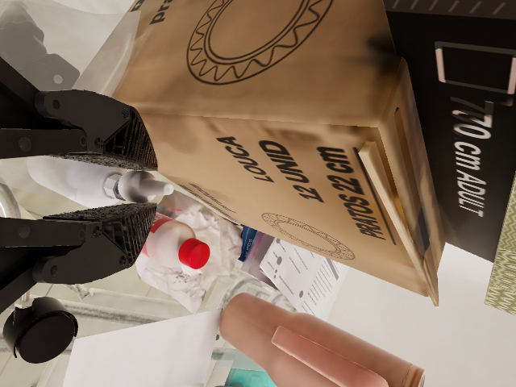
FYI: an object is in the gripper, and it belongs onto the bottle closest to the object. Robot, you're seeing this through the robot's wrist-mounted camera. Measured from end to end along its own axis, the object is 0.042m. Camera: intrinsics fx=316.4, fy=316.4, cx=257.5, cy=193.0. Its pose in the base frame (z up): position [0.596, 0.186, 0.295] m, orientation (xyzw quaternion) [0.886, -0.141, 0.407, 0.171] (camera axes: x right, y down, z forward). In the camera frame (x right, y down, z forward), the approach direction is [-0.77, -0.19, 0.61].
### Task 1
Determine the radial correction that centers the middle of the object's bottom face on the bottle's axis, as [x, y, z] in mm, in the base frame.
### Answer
[-4.9, -0.1, 0.0]
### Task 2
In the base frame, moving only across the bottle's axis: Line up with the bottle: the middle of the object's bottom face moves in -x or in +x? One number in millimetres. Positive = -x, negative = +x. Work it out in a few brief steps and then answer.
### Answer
Move down in the image ≈ 3.2 mm, along [-0.64, -0.77, 0.00]
Move away from the camera ≈ -3.7 mm, along [0.77, -0.64, 0.00]
x: 3.2 × -0.64 + -3.7 × 0.77 = -4.9 mm
Answer: 4.9
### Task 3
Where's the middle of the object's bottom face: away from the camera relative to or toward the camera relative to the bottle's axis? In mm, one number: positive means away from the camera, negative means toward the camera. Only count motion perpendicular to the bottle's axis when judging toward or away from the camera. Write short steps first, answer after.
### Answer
Leading end at (133, 186), bottle at (124, 189)
Gap along the axis ≈ 1.7 mm
Pushed straight on, it lands at (131, 185)
Its miss has a component of 5.6 px away from the camera
Scale that way ≈ 1.52 px/mm
Offset = 5.6 / 1.52 = 3.7 mm
Answer: 3.7
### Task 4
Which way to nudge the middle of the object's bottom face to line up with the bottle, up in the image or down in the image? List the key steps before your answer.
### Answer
Leading end at (133, 186), bottle at (124, 189)
Gap along the axis ≈ 1.7 mm
Pushed straight on, it lands at (131, 185)
Its miss has a component of 5.3 px up in the image
Scale that way ≈ 1.66 px/mm
Offset = 5.3 / 1.66 = 3.2 mm
Answer: Down
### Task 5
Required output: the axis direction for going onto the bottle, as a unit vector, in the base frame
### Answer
[0.00, 0.00, -1.00]
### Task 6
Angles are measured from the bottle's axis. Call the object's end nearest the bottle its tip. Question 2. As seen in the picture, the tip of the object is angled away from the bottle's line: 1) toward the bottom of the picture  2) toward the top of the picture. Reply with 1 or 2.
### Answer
1
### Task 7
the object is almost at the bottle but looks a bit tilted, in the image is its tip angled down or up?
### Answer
its tip is angled down.
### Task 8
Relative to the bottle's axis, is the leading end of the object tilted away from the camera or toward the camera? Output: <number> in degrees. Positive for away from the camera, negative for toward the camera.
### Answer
8
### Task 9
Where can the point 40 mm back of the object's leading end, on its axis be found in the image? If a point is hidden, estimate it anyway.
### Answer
(167, 188)
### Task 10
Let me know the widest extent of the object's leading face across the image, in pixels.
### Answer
32 px
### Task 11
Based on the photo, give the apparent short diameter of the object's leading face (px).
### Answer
31 px
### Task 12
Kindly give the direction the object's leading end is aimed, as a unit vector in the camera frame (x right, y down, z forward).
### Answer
[-0.72, -0.05, 0.70]
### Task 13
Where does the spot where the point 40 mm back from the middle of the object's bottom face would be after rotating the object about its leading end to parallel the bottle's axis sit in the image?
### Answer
(173, 199)
